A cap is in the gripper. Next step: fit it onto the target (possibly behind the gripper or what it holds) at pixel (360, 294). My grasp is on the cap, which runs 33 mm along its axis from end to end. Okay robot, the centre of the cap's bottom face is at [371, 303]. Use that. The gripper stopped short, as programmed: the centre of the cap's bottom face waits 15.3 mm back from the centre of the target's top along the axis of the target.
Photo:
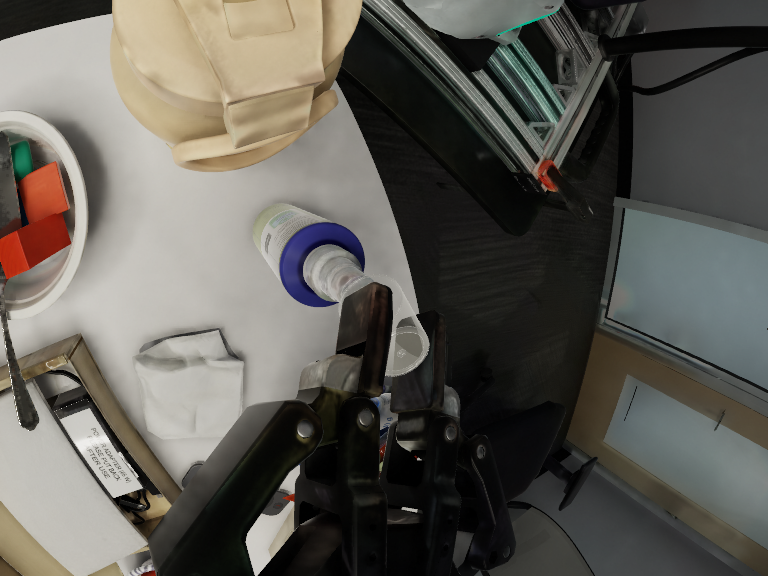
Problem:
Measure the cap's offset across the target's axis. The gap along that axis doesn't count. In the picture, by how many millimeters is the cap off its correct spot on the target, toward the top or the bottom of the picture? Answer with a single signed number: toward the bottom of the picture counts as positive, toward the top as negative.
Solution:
-1 mm

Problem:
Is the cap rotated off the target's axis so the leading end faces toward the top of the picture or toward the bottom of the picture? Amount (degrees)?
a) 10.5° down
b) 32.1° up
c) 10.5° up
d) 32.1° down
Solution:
c

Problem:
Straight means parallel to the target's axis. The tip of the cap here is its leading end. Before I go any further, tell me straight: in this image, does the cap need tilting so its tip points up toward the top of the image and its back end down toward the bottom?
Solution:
No
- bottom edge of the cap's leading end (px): [369, 331]
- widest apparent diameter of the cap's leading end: 68 px
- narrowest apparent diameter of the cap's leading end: 54 px
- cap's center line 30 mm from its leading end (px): [398, 348]
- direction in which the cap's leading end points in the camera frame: [-0.34, -0.47, 0.81]
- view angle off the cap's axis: 36.7°
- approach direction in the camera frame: [-0.45, -0.29, 0.84]
